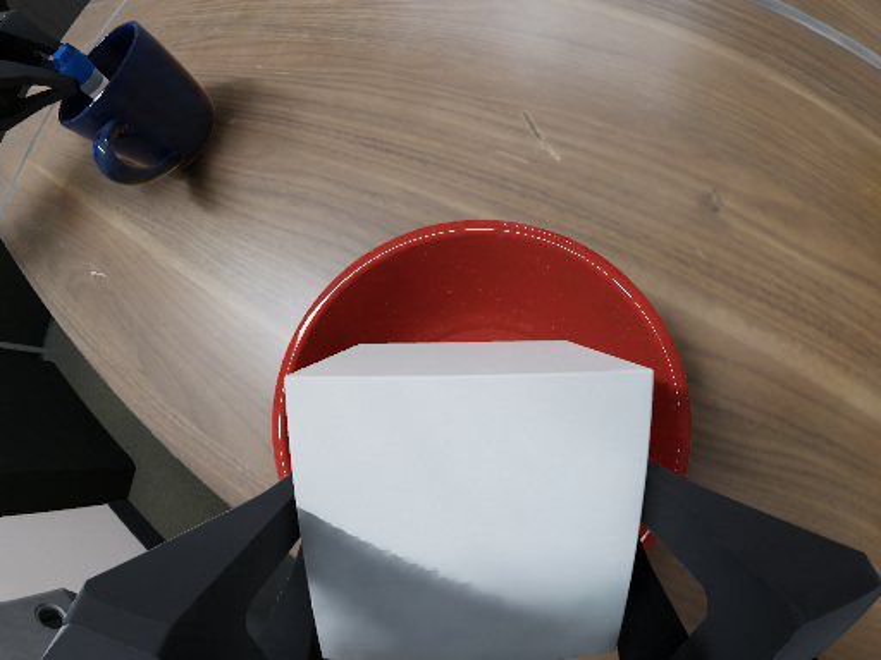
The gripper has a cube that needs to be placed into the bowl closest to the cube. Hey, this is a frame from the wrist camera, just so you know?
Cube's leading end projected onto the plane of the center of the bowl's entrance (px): (473, 438)
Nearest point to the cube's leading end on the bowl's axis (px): (455, 439)
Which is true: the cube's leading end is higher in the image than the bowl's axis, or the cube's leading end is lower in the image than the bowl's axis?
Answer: Lower
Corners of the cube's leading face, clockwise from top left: (358, 343), (566, 340), (558, 527), (369, 530)
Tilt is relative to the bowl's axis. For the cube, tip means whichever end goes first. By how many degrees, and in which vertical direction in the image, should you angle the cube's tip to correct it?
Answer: 12.7° down
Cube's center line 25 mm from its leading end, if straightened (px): (447, 451)
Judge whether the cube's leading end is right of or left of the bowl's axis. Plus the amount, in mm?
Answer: Right, 3.0 mm
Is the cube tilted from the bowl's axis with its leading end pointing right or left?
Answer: Left
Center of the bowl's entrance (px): (465, 435)
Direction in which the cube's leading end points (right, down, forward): [0.03, -0.06, 1.00]
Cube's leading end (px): (464, 443)
